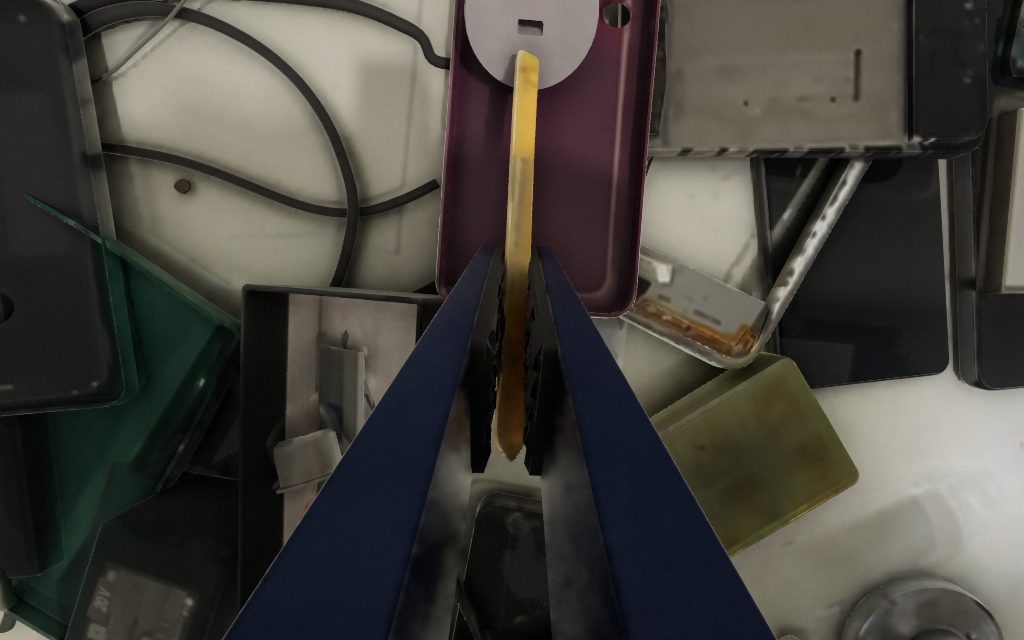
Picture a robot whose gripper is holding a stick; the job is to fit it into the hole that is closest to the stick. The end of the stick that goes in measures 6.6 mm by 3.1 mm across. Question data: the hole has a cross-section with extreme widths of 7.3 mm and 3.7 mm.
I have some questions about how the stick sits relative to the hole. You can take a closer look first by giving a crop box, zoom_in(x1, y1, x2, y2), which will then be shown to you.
zoom_in(450, 0, 600, 150)
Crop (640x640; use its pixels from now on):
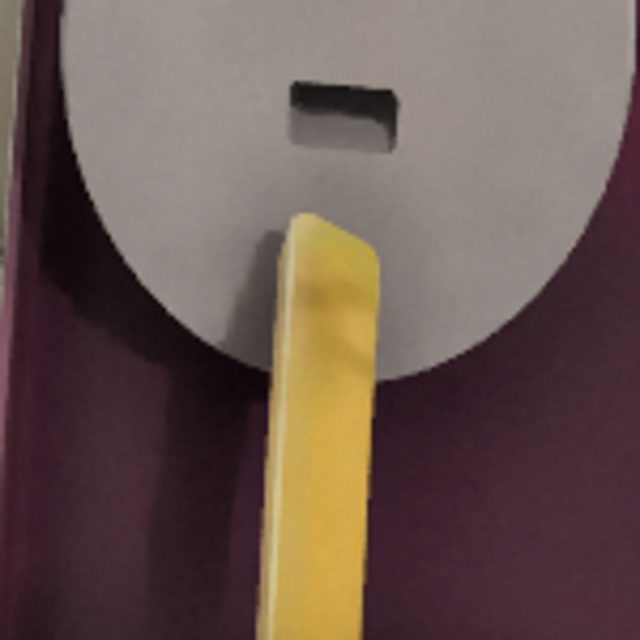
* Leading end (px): (329, 241)
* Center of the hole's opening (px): (342, 118)
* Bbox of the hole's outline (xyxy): [287, 80, 401, 154]
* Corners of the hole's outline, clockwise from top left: (289, 80), (401, 90), (394, 154), (287, 145)
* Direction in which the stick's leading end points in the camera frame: [0.05, -0.98, 0.20]
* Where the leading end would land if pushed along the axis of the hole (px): (333, 188)
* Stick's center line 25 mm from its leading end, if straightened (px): (307, 543)

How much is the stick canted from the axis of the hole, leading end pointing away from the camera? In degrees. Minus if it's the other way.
-2

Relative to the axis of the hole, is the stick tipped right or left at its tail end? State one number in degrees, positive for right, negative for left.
1

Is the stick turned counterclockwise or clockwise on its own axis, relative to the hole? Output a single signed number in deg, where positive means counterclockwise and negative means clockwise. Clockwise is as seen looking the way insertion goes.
-18

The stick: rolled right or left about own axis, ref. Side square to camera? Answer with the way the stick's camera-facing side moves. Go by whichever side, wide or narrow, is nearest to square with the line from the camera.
Right

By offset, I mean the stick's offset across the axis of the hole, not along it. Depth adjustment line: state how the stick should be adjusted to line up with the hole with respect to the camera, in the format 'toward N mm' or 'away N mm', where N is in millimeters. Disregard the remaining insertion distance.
toward 4.2 mm

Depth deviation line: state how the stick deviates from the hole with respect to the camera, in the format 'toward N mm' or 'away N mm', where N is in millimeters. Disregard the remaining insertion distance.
away 4.2 mm
